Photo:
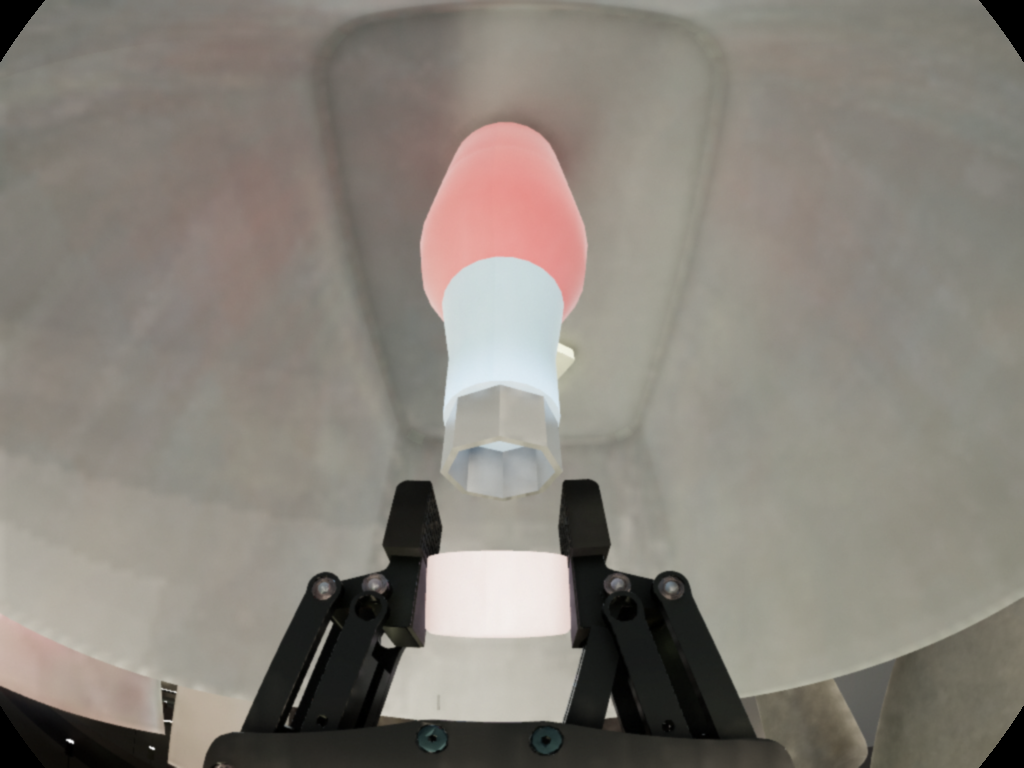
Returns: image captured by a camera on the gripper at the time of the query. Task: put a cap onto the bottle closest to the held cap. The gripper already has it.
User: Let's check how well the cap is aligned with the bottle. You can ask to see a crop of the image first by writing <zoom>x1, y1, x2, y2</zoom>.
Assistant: <zoom>350, 370, 640, 660</zoom>
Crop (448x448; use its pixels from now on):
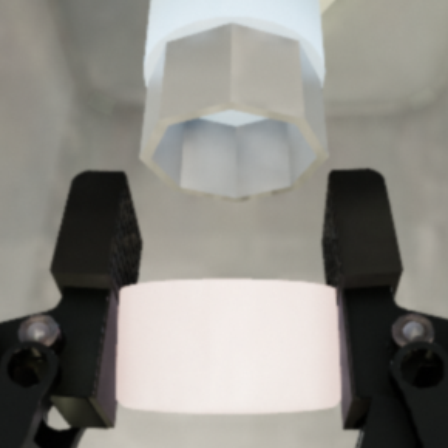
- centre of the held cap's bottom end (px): (228, 295)
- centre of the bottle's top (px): (233, 158)
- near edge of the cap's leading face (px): (228, 279)
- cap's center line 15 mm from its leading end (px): (228, 401)
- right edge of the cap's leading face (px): (336, 293)
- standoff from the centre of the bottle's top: 13.9 mm
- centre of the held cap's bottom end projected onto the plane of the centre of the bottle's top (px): (229, 208)
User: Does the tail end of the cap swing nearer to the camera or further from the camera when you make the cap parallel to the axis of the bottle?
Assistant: nearer
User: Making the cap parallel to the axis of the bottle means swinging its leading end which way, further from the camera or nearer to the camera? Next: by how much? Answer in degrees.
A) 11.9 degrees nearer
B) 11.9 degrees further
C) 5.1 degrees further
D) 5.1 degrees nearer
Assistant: B
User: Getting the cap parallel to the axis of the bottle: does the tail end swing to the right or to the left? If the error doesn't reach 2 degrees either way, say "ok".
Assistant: ok
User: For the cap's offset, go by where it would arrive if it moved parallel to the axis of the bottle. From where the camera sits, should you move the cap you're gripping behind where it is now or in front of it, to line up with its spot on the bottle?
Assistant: In front
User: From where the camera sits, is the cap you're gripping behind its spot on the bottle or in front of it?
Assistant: Behind
